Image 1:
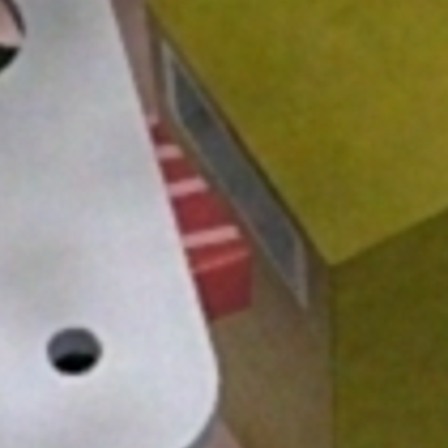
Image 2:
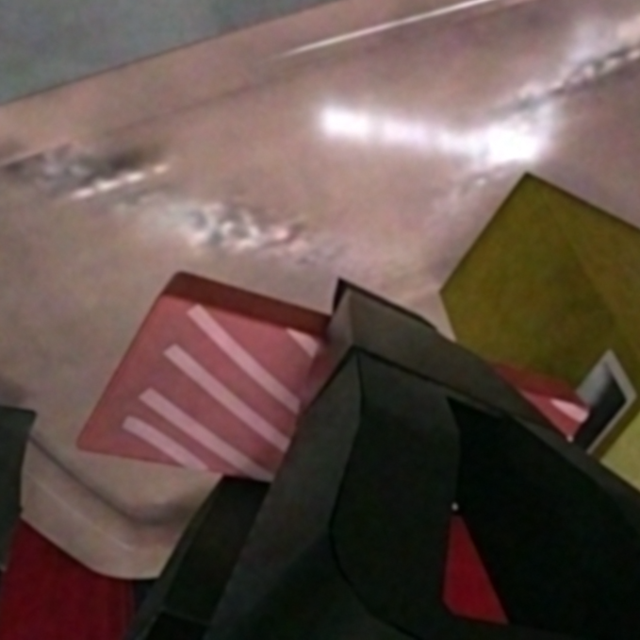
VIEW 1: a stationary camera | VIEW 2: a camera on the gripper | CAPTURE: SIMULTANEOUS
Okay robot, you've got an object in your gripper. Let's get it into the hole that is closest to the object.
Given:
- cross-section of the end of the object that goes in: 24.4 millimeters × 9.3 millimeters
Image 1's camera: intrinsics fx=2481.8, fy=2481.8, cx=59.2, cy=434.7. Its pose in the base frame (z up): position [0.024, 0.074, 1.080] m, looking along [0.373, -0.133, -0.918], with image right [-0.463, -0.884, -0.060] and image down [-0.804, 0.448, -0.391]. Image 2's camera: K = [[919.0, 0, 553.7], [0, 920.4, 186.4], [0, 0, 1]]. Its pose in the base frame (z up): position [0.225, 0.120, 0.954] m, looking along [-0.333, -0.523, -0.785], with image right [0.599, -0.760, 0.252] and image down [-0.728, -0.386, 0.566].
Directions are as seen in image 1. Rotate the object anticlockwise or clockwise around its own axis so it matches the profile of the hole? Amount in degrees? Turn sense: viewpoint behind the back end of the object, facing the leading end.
clockwise, 9.4 deg
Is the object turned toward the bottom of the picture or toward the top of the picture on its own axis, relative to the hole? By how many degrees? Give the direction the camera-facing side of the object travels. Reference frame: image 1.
up, 9.4 deg
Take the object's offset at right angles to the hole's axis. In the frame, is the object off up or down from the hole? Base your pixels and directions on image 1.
down
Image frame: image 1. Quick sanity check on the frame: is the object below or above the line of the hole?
Below
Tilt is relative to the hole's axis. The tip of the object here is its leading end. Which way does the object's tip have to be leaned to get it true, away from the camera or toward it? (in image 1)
Toward
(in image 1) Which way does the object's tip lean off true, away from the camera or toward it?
Away
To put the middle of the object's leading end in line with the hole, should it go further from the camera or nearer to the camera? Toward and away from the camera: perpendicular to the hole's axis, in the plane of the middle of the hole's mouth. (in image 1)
further
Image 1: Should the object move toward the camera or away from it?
away
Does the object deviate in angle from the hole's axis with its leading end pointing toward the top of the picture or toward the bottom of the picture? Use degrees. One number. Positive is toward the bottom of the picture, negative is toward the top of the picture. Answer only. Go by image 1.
+5.7
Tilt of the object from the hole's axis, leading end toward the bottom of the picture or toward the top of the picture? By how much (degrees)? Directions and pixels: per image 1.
down, 5.7 deg
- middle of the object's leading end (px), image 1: (201, 204)
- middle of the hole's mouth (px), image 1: (233, 173)
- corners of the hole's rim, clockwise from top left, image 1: (170, 54), (294, 234), (296, 292), (177, 117)
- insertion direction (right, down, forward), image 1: [0.88, -0.45, 0.13]
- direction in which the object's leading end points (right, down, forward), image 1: [0.90, -0.35, 0.24]
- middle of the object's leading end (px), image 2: (545, 449)
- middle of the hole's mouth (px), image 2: (574, 431)
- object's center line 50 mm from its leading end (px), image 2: (310, 397)
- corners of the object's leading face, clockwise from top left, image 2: (568, 380), (593, 408), (522, 518), (500, 487)
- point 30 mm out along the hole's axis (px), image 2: (443, 387)
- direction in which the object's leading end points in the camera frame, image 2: [0.69, 0.33, 0.64]
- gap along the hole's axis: 6 mm
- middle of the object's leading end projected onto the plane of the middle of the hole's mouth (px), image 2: (568, 456)
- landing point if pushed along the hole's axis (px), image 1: (248, 181)
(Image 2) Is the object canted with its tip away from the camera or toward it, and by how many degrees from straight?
Tip away from the camera, 7.8°
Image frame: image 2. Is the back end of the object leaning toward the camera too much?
Yes
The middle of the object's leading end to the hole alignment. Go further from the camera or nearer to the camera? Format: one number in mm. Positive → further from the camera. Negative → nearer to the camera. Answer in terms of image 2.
0
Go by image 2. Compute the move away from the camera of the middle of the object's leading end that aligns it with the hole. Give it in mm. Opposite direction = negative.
0
